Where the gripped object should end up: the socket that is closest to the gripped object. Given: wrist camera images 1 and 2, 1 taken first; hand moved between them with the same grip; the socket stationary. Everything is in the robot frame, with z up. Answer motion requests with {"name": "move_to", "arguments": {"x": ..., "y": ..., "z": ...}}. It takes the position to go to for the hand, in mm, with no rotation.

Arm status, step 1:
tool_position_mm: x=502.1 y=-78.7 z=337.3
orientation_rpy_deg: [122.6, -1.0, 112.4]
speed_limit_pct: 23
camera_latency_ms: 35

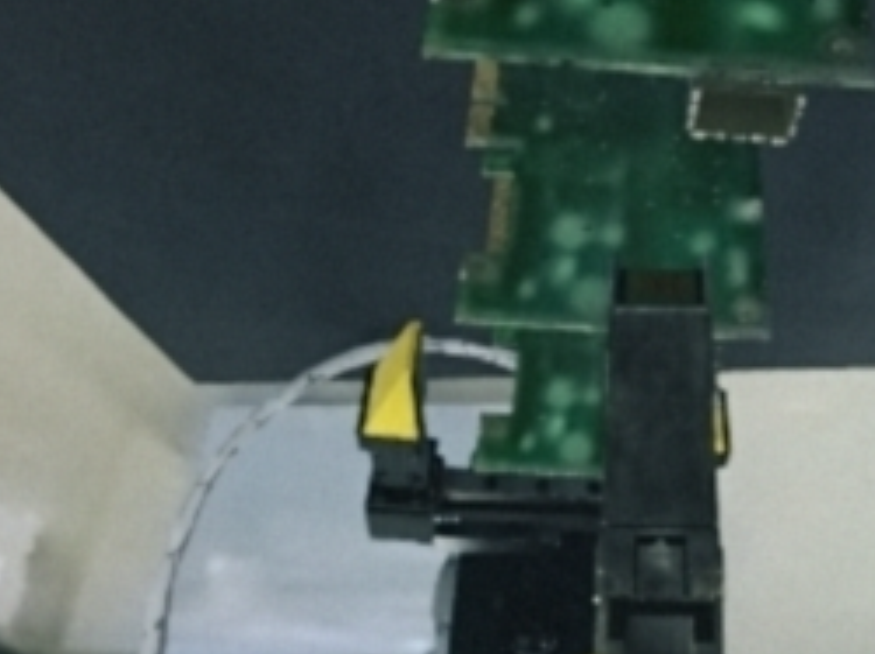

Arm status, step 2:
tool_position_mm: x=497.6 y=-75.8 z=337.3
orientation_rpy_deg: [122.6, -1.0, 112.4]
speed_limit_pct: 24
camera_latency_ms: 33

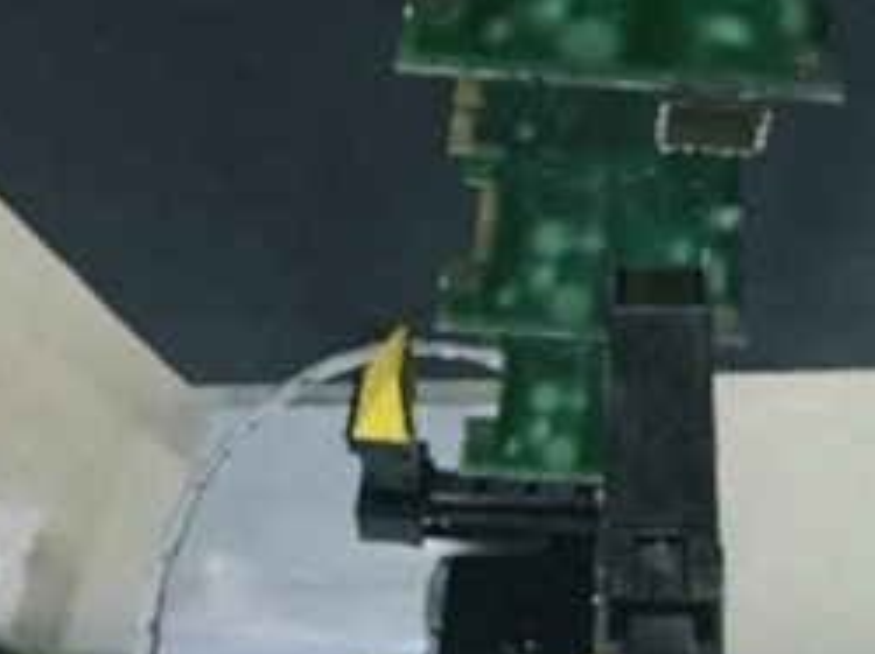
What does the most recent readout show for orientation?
[122.6, -1.0, 112.4]
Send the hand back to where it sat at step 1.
{"name": "move_to", "arguments": {"x": 502.1, "y": -78.7, "z": 337.3}}
